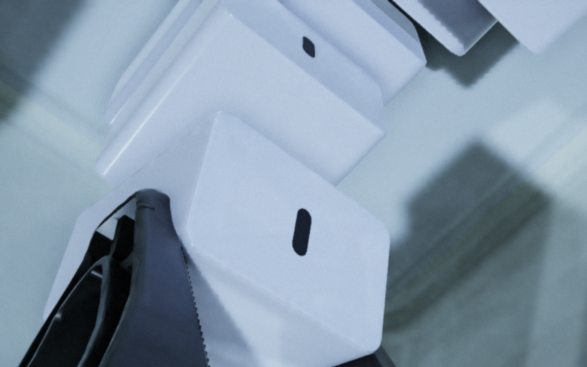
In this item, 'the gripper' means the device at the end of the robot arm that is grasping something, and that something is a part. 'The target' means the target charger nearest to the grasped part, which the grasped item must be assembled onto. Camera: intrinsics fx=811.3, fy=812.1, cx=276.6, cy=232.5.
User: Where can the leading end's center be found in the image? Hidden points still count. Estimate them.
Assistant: (232,214)
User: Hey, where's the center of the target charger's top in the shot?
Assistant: (237,155)
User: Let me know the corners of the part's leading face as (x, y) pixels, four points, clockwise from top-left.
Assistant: (83,206), (222,102), (391,223), (239,296)
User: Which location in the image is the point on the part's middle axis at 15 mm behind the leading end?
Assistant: (215,285)
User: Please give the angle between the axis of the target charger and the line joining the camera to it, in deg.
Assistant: 28.2
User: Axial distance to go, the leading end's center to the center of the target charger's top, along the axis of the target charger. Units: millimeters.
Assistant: 14.1 mm
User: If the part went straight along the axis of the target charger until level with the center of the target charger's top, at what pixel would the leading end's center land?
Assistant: (237,176)
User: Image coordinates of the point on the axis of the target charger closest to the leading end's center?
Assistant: (231,193)
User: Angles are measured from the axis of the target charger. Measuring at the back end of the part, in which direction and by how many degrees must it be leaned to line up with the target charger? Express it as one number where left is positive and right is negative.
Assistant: -3.9°
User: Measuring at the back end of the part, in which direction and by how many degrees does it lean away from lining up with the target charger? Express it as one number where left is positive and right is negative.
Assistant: +3.9°
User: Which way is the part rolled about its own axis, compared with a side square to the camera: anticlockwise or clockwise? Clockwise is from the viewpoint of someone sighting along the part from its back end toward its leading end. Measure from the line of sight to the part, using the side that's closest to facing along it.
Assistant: clockwise
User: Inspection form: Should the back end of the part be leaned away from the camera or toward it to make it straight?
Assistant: The back end should be leaned 22.0° toward the camera.
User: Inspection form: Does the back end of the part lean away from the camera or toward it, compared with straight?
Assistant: The back end leans 22.0° away from the camera.
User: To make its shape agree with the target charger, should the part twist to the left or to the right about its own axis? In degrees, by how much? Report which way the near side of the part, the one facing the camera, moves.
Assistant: 5.1° left
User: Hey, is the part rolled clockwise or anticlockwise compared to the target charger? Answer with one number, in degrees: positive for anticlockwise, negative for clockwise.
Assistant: -5.1
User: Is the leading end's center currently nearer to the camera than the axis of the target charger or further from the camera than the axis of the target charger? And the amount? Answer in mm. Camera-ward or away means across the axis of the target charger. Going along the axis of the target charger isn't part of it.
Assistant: 4.5 mm further
